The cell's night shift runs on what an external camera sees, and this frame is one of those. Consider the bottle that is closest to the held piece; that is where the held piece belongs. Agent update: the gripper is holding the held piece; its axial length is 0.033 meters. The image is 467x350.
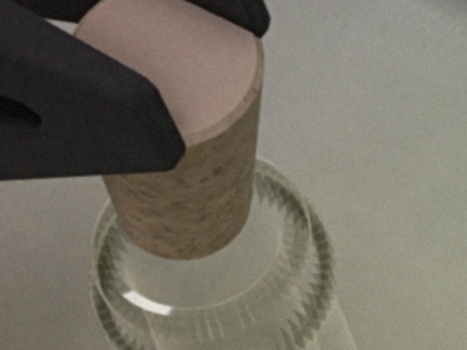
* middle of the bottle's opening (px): [196, 231]
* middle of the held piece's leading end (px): [184, 204]
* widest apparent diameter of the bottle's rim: 175 px
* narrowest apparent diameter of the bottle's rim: 141 px
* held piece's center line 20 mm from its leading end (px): [172, 120]
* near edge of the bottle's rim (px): [220, 300]
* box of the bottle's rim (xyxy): [111, 159, 281, 305]
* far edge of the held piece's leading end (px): [165, 148]
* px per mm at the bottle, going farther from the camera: 6.4
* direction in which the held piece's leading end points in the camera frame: [0.04, 0.44, 0.90]
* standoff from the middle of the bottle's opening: 5.9 mm
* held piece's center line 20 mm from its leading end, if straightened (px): [150, 108]
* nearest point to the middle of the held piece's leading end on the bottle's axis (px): [187, 205]
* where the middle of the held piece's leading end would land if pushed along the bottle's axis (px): [193, 230]
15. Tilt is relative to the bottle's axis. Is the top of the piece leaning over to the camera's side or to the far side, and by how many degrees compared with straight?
To the camera's side, 7 degrees.
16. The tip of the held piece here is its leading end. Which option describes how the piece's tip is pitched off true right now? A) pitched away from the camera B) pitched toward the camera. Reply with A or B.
A
